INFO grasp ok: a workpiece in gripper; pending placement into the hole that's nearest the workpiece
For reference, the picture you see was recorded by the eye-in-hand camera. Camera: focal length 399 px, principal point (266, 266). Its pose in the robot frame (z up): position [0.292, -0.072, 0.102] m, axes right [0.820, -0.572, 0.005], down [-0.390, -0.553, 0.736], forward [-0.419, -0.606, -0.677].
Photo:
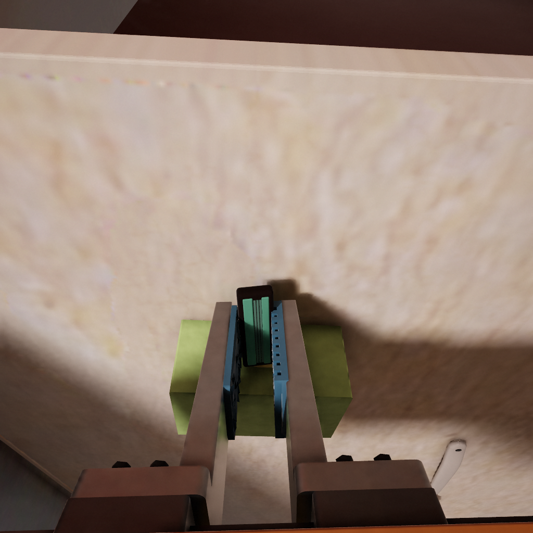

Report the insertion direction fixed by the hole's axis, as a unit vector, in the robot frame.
[-0.64, -0.77, 0.00]
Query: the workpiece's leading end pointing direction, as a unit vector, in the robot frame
[-0.55, -0.82, 0.14]
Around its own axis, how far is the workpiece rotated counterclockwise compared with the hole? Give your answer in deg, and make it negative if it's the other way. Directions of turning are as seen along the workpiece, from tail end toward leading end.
6
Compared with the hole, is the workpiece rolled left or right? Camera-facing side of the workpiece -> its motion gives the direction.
right
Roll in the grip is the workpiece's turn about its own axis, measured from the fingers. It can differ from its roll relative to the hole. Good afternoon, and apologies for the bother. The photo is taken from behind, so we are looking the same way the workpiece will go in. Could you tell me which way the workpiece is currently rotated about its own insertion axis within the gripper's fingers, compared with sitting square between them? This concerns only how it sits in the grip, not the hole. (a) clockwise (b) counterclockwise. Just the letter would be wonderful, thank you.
b
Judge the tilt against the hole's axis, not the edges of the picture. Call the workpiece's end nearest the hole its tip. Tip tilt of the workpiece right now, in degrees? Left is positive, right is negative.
-7°
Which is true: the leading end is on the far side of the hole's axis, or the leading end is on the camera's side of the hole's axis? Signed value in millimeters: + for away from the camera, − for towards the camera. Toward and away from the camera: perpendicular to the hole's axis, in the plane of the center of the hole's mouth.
-3.4
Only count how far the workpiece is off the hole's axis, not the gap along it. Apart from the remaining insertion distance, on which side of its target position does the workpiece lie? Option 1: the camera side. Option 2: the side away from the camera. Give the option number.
1
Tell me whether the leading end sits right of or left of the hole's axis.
left
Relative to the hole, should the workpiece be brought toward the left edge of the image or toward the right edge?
It should be brought toward the right edge.
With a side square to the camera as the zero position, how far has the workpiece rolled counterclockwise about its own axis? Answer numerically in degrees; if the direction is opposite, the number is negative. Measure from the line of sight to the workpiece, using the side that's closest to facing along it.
4
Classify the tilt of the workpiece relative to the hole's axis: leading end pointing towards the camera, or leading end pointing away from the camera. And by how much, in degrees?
towards, 7°
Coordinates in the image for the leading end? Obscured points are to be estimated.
(258, 362)
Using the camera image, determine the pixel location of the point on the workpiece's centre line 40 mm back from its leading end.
(254, 289)
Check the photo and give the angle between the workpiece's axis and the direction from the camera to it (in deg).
37°
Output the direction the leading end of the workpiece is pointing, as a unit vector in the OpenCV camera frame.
[0.02, 0.77, 0.64]
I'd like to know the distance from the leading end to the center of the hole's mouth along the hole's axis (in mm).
3.4 mm
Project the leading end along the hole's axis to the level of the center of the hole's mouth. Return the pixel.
(257, 366)
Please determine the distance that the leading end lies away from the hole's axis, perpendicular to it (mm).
4.8 mm
